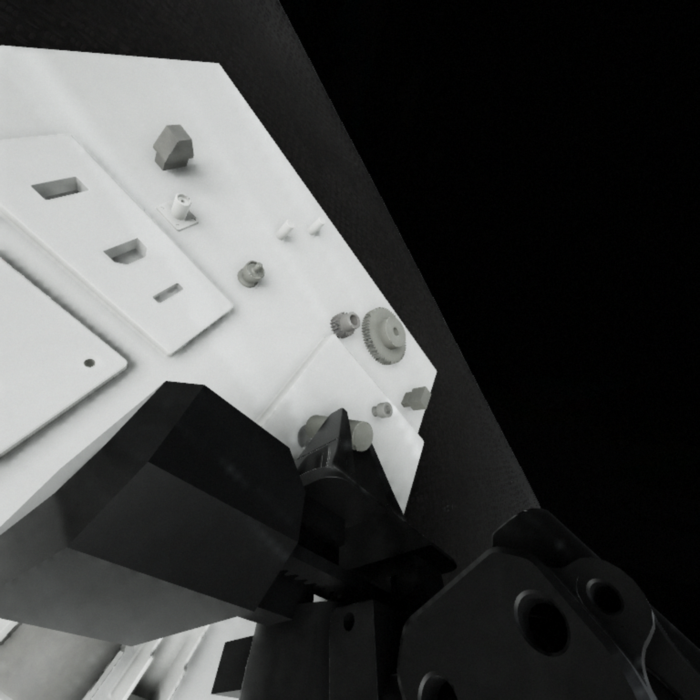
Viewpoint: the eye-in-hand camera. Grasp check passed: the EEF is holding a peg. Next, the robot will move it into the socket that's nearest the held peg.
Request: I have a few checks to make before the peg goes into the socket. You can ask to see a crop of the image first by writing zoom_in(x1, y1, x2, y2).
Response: zoom_in(270, 370, 390, 490)
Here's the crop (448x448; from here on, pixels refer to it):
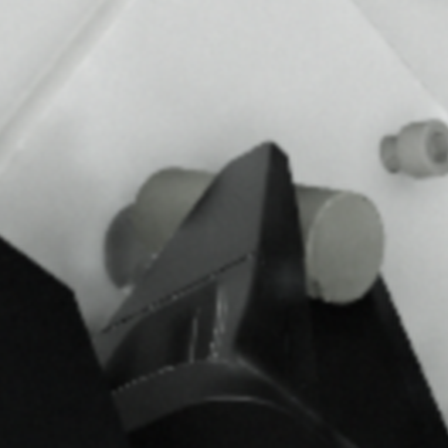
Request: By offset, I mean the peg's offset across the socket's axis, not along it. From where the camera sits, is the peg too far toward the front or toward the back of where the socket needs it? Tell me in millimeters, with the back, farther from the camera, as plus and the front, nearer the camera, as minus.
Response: +3.7 mm
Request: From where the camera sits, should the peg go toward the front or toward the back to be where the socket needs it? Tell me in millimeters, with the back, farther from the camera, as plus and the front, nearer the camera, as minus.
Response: -3.7 mm
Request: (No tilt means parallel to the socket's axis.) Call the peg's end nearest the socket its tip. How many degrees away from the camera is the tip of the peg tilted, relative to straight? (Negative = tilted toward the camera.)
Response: 2.2°
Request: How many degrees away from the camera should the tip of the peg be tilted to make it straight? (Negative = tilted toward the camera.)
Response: -2.2°
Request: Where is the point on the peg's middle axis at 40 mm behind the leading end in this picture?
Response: (307, 238)
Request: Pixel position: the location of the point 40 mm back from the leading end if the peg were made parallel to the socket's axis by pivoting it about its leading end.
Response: (314, 198)
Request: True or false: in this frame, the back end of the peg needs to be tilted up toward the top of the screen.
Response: True
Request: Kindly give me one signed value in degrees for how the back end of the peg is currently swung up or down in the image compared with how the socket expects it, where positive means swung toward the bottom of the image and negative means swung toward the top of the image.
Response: +8.6°
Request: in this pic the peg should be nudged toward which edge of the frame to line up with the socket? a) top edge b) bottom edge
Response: b
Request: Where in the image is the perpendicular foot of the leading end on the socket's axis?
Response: (152, 248)
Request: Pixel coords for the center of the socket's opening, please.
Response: (143, 248)
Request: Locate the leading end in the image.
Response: (168, 210)
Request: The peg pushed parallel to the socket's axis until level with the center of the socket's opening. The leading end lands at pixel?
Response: (159, 211)
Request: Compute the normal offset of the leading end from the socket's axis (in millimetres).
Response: 7.5 mm
